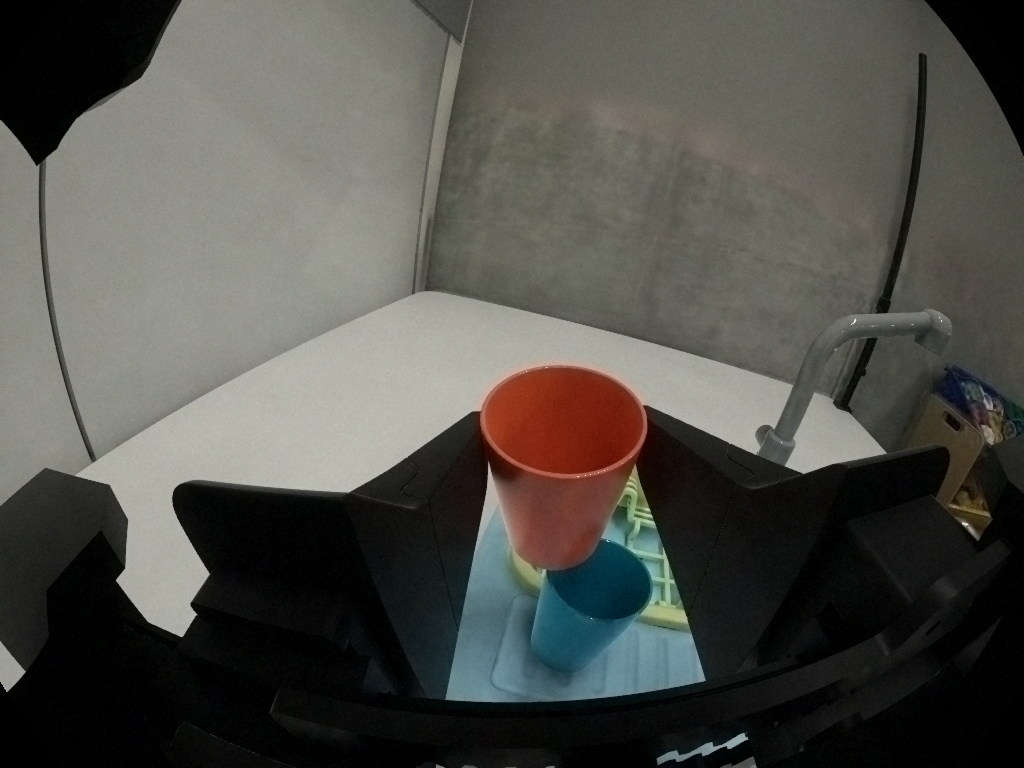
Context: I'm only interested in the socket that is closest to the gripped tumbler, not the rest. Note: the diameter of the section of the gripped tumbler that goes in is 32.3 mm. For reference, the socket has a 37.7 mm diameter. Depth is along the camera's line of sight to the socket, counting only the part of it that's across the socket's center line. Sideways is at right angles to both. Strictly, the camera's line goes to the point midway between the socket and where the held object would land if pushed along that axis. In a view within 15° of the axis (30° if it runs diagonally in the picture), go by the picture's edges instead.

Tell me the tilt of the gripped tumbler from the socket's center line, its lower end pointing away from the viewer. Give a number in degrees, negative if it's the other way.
+15
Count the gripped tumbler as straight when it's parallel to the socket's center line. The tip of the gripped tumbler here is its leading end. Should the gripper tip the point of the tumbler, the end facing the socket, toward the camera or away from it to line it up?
Toward the camera
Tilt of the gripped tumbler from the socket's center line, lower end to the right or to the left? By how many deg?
Right, 5°
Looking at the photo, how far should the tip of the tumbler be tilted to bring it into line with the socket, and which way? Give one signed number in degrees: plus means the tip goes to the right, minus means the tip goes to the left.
-5°
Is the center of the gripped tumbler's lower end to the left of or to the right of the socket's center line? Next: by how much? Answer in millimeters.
Left, 21.5 mm
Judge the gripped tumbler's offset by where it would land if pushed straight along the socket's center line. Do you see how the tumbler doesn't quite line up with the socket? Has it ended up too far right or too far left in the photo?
It's ended up too far left.
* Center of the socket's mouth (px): (601, 576)
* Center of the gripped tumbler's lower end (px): (553, 530)
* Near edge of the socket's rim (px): (587, 615)
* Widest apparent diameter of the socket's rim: 103 px
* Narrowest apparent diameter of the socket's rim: 76 px
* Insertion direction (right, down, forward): [-0.17, 0.89, 0.42]
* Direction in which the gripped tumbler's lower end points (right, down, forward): [0.03, 0.80, 0.60]
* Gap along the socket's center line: 16.7 mm
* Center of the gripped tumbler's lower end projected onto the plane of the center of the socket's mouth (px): (543, 561)
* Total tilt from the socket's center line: 16°
